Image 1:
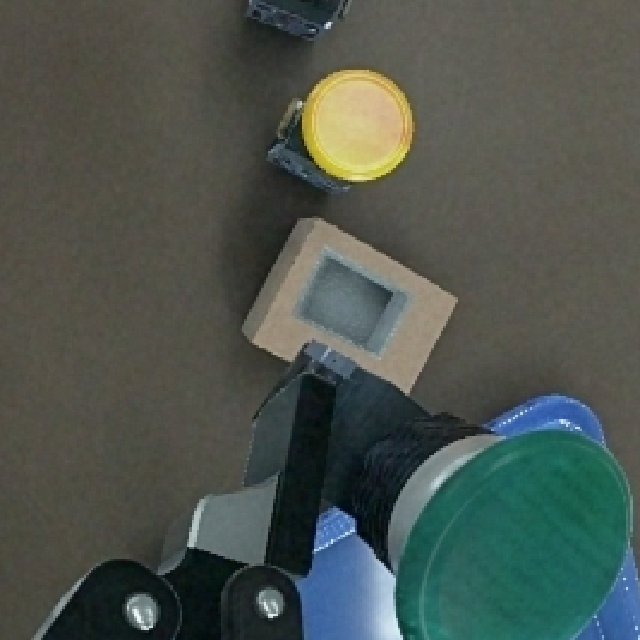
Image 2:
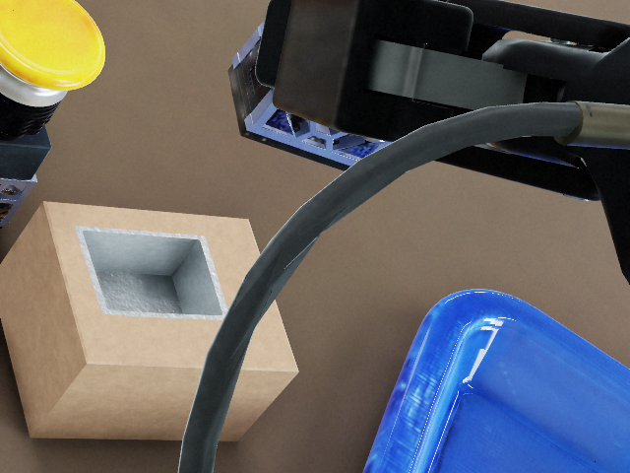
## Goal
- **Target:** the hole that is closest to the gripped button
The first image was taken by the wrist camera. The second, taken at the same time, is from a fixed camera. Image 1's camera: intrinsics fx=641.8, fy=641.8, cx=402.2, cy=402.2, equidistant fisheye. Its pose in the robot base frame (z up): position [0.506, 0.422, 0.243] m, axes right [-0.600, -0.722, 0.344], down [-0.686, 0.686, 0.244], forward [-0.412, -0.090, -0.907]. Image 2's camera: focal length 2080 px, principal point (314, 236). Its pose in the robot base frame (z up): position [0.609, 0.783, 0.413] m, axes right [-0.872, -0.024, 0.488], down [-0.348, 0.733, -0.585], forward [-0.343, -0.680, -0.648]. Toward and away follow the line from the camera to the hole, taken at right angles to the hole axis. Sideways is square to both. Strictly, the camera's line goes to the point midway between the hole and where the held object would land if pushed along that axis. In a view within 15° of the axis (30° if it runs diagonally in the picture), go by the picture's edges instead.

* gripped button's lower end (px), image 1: (333, 420)
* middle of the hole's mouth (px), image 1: (353, 304)
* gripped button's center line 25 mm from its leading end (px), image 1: (374, 454)
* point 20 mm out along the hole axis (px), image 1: (367, 309)
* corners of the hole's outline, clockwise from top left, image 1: (327, 250), (409, 296), (377, 356), (294, 313)
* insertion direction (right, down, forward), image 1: [-0.34, -0.24, 0.91]
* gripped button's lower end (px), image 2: (292, 124)
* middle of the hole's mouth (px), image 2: (153, 273)
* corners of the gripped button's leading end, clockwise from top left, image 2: (225, 69), (345, 113), (358, 179), (236, 136)
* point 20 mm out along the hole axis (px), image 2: (184, 232)
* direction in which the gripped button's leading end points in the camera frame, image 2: [-0.55, 0.60, 0.58]
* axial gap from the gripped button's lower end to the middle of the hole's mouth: 104 mm
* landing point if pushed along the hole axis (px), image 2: (109, 360)
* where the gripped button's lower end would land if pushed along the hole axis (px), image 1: (268, 348)

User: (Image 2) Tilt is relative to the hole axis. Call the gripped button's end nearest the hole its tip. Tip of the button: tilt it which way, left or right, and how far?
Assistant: 2.2° to the right

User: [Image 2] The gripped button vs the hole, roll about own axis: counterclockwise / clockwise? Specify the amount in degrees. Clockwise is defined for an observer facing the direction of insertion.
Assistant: 11.4 degrees clockwise

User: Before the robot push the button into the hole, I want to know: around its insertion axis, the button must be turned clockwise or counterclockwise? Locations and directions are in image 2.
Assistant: Counterclockwise

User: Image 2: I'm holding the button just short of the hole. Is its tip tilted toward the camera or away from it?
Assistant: Toward the camera.

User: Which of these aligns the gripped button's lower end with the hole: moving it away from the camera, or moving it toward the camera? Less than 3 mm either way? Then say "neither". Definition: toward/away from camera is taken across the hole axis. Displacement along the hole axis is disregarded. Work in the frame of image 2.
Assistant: away

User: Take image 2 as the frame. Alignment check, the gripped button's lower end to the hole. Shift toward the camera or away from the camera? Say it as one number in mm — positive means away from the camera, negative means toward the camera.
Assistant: 37

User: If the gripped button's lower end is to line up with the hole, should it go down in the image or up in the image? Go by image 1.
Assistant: up

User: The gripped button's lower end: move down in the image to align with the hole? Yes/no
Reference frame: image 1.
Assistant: no
